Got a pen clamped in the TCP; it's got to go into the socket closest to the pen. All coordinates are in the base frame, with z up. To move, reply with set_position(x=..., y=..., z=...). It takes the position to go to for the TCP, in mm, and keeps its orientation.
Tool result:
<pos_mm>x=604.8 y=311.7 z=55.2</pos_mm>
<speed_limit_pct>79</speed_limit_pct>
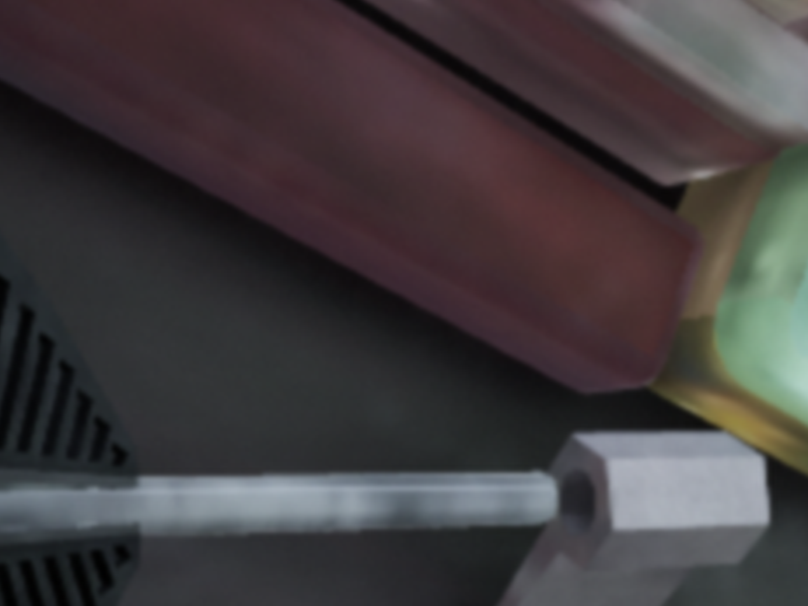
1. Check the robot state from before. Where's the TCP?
x=604.8 y=311.7 z=55.2
